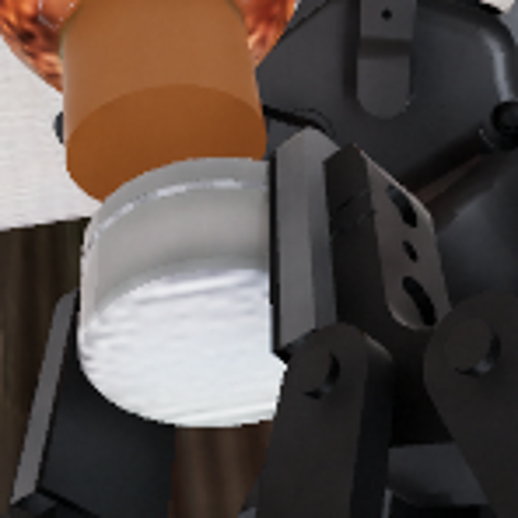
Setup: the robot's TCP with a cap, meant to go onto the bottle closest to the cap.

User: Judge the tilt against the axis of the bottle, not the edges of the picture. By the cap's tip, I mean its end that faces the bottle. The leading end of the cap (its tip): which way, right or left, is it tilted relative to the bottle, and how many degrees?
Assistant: Right, 6°
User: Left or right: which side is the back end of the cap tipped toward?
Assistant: Left
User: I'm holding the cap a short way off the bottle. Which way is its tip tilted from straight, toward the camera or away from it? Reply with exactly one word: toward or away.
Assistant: away
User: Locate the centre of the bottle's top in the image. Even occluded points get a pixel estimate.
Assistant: [167, 152]
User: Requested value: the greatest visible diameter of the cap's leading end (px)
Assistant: 264 px
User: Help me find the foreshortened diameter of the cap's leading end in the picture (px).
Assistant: 169 px
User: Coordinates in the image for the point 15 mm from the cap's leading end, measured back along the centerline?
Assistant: [220, 330]
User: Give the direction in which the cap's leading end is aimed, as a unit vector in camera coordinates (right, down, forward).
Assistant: [-0.07, -0.65, 0.75]
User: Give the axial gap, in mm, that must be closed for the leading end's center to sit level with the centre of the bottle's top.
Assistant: 20 mm
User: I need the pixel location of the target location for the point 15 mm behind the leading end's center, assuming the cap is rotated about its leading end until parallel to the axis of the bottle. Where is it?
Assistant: [231, 336]
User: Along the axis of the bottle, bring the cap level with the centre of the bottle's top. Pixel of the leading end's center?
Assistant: [199, 148]
